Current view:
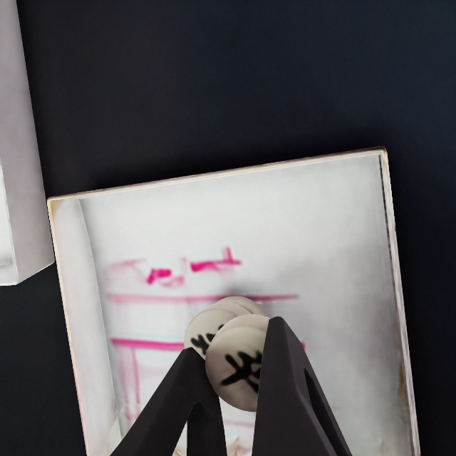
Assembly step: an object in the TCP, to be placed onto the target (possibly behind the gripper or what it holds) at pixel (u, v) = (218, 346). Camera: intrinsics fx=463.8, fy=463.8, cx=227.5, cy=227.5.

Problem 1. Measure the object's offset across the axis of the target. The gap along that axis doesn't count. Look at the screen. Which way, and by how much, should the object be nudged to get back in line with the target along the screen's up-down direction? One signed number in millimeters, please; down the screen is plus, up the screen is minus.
+4.0 mm
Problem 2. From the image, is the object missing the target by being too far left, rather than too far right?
No
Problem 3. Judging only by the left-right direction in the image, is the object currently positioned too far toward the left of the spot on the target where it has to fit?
No
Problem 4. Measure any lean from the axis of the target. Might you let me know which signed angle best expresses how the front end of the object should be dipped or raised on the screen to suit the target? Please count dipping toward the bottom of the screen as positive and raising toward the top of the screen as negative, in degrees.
+4°
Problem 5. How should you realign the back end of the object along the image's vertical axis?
Tilt it up
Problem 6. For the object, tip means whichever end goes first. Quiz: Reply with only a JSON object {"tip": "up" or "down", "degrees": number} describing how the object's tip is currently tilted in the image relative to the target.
{"tip": "up", "degrees": 4}
